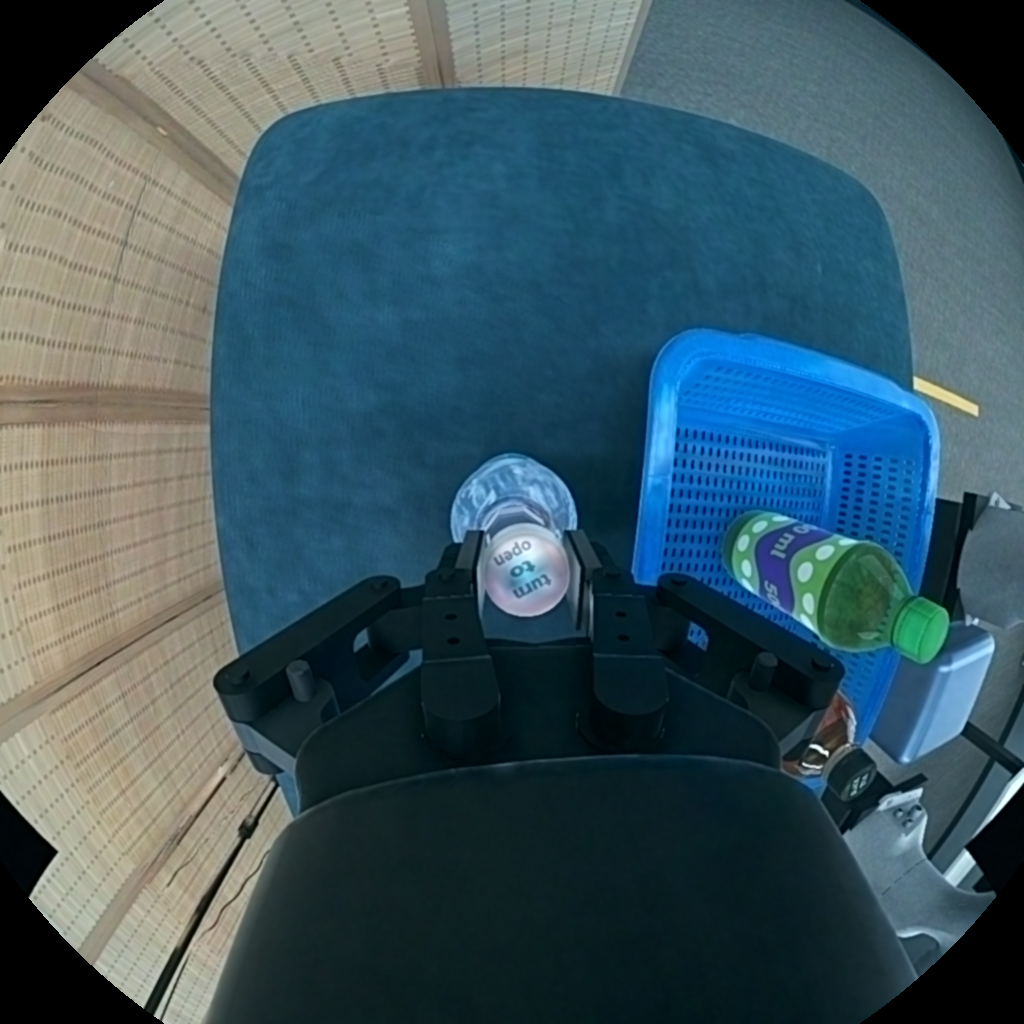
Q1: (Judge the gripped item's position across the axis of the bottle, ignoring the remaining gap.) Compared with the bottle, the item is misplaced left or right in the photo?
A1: Right
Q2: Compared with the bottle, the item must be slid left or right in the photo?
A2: Left
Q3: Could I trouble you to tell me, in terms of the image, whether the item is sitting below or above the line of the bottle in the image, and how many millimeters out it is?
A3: Below, 6.7 mm
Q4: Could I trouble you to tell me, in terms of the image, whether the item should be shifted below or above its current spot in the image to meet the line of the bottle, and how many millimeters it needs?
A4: Above, 6.7 mm
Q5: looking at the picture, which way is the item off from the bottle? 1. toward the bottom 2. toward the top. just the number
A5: 1
